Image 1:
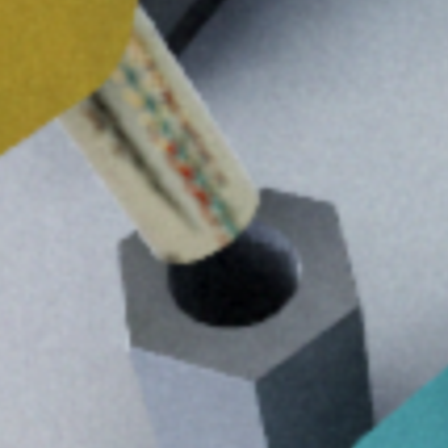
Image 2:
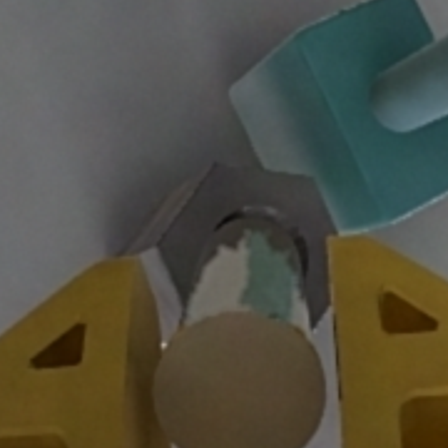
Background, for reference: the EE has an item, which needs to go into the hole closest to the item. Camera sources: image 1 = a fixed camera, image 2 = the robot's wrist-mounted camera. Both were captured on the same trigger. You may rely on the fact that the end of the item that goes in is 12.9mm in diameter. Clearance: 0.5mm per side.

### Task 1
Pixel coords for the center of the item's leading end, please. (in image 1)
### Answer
(204,218)
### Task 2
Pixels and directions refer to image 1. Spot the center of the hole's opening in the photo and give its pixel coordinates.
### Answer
(233,272)
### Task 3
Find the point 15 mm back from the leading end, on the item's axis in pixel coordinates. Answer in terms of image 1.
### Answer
(129,110)
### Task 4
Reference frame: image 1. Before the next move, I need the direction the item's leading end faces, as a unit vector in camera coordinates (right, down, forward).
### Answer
[0.52, 0.74, 0.42]
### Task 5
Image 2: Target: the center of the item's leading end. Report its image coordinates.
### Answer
(249,267)
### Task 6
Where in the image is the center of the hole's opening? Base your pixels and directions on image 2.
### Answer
(258,258)
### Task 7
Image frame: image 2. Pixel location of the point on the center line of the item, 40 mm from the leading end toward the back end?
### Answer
(240,376)
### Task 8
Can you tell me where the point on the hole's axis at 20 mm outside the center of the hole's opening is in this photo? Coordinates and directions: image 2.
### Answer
(308,245)
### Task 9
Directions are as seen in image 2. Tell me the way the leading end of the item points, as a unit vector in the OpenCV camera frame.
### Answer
[-0.05, -0.23, 0.97]
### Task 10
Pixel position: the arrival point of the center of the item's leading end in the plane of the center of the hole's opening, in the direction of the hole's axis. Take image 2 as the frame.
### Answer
(237,270)
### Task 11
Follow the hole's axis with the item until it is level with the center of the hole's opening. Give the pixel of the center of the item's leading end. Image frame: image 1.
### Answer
(212,255)
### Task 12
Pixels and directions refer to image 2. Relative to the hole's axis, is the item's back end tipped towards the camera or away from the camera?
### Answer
towards
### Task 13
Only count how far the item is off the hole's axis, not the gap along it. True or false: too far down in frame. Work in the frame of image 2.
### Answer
True
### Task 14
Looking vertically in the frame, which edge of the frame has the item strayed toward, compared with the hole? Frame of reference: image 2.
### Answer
The bottom edge
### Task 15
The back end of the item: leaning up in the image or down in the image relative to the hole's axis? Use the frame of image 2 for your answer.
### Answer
down
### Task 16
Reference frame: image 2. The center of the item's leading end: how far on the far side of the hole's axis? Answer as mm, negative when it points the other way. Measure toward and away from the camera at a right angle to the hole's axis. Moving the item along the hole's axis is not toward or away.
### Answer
-3.2
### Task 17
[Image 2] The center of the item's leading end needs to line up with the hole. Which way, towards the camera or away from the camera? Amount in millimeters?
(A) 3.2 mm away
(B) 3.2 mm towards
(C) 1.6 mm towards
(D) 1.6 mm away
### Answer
A
